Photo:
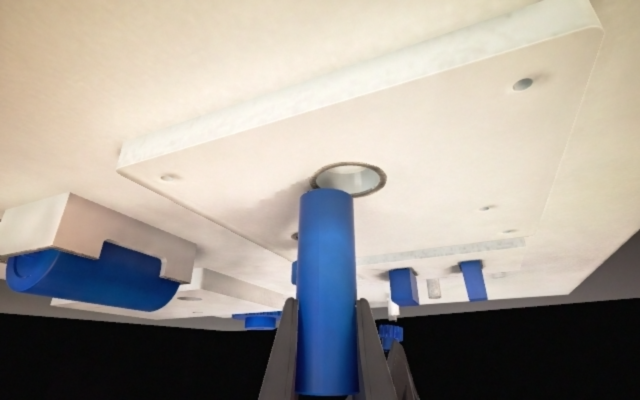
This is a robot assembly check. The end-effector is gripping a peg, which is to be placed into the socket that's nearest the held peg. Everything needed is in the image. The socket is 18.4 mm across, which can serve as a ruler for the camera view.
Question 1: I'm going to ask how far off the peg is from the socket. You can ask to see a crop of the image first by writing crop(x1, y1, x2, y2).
crop(130, 70, 460, 400)
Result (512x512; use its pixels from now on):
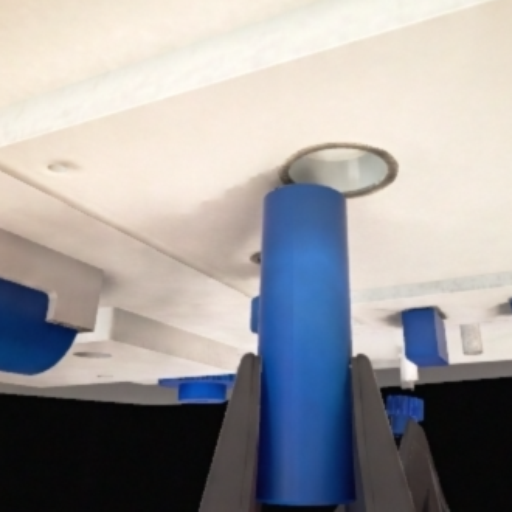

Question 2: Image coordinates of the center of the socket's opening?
(337, 173)

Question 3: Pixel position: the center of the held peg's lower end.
(304, 200)

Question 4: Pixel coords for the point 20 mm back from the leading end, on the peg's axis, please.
(304, 306)

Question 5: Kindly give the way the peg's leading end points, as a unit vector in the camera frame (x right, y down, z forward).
[0.01, -0.91, 0.42]

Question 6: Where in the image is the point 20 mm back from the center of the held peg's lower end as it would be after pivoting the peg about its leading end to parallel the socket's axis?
(305, 306)

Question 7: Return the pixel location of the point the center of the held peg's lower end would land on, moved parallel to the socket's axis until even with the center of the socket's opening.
(304, 177)
